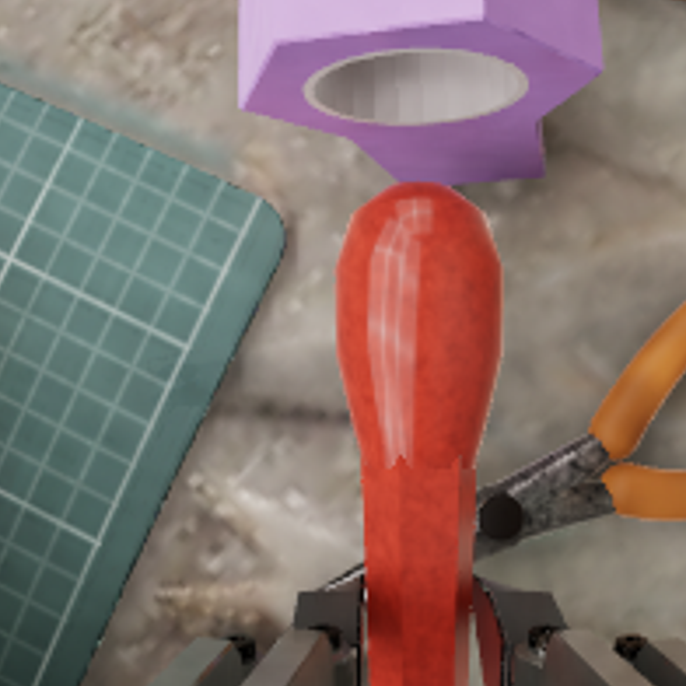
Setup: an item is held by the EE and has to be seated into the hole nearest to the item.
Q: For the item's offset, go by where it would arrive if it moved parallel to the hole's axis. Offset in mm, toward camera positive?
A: -24 mm
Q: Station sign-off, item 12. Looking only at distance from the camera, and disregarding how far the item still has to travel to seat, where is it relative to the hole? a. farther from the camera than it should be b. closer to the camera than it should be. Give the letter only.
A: a
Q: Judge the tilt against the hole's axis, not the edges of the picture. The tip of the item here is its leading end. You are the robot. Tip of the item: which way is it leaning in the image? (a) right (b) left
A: a
